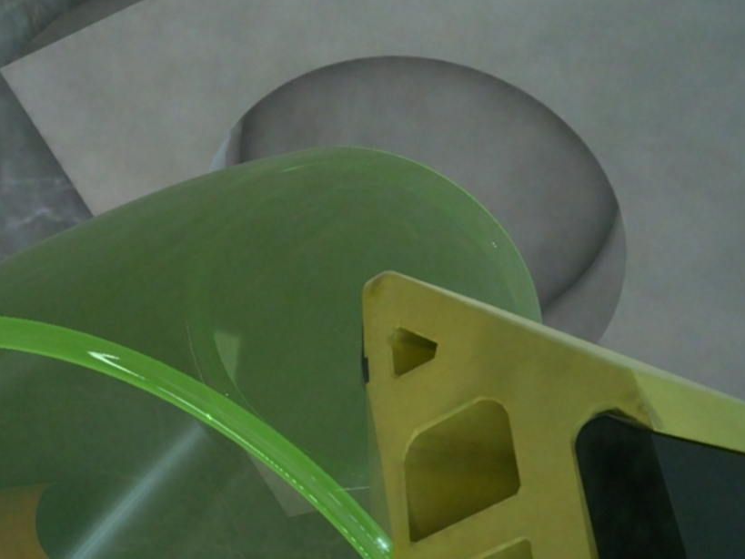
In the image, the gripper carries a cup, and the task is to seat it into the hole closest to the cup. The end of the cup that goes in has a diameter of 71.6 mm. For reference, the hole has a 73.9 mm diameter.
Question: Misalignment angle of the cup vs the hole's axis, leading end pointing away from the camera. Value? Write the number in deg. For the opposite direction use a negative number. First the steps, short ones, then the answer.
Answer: Leading end at [358, 320]
50 mm back along its center line: [237, 484]
If it were straight, that would be at [292, 546]
The difference has a component of 36.4 px nearer to the camera
At about 5.45 px/mm, that's 36.4 / 5.45 = 6.7 mm
Its back end leans asin(6.7 / 50) = 8° that way, so its leading end points further from the camera
Answer: 8

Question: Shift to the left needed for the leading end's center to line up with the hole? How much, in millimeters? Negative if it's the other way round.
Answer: -4.4

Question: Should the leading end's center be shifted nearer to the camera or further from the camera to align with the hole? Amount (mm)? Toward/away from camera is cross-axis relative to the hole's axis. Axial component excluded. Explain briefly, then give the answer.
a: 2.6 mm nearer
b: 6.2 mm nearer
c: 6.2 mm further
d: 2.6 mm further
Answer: Leading end at [358, 320], hole at [403, 255]
Gap along the axis ≈ 13.4 mm
Pushed straight in, it lands at [371, 276]
Its miss has a component of 29.5 px further from the camera
Scale that way ≈ 4.73 px/mm
Offset = 29.5 / 4.73 = 6.2 mm
Answer: b
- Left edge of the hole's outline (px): [201, 198]
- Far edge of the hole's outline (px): [359, 410]
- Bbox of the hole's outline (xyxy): [199, 56, 625, 420]
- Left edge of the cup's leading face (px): [195, 258]
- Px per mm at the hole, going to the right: 5.8
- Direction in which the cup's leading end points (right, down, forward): [0.36, -0.33, 0.87]
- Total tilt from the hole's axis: 13 degrees
